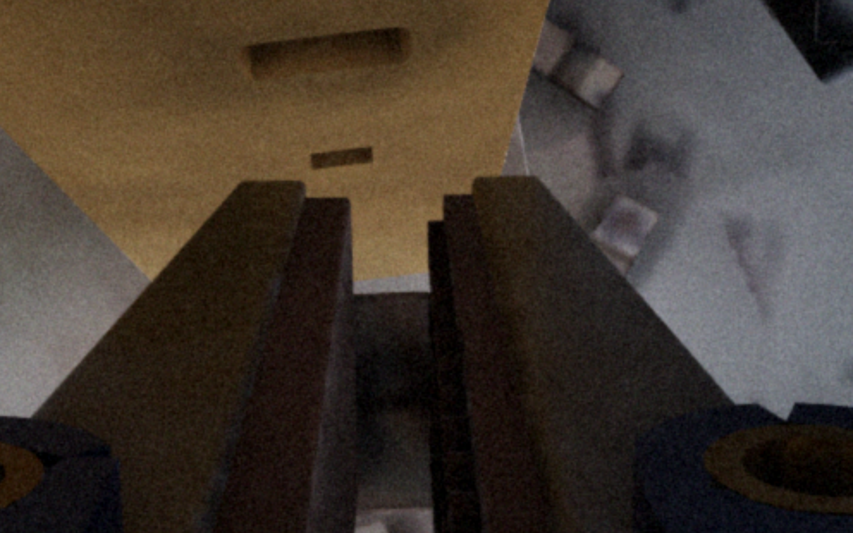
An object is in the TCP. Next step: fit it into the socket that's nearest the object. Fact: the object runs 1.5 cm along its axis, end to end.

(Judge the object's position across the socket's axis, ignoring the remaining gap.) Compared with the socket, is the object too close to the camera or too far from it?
Too far

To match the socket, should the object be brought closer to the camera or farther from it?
Closer

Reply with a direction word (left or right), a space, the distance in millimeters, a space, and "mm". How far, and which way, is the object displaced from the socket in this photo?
right 2.3 mm

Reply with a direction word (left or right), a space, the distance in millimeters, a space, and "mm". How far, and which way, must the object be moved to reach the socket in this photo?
left 2.3 mm

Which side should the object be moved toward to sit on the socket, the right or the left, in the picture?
left

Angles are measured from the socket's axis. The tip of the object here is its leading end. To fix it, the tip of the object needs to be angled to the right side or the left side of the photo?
It needs to be angled to the left side.

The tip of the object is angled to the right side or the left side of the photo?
It is angled to the right side.
